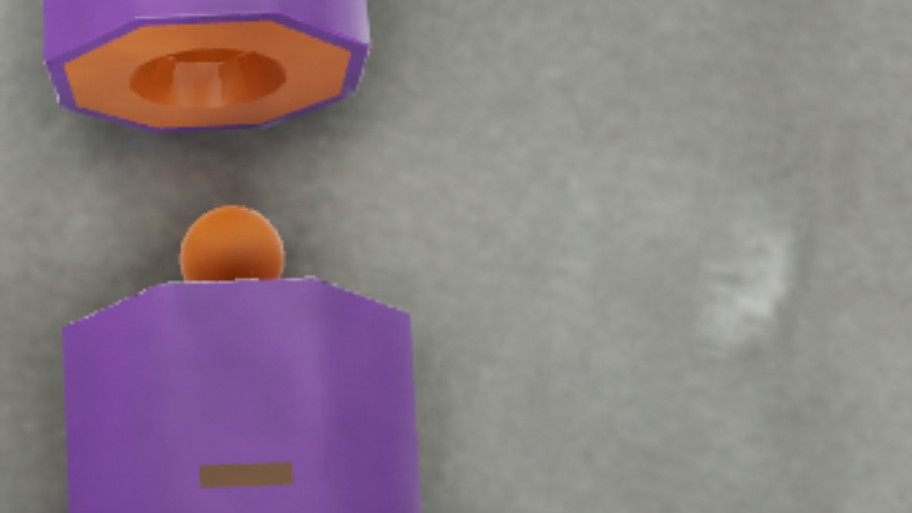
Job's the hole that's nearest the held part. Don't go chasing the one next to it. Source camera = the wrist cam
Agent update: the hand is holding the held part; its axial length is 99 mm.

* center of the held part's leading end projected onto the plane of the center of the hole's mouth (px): (223,75)
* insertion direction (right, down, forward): [-0.05, -0.99, 0.15]

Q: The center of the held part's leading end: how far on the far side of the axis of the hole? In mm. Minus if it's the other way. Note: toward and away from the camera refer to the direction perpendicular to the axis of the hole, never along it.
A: -0.7
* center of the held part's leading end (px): (229,211)

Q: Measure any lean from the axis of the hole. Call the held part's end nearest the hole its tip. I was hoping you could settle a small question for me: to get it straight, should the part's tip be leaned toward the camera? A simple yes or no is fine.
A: Yes

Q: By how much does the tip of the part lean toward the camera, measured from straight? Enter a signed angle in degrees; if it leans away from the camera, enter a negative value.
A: -11°
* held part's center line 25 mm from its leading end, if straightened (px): (241,445)
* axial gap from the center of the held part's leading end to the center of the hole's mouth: 15.2 mm
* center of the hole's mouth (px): (208,78)
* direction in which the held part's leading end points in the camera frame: [-0.04, -0.94, 0.34]
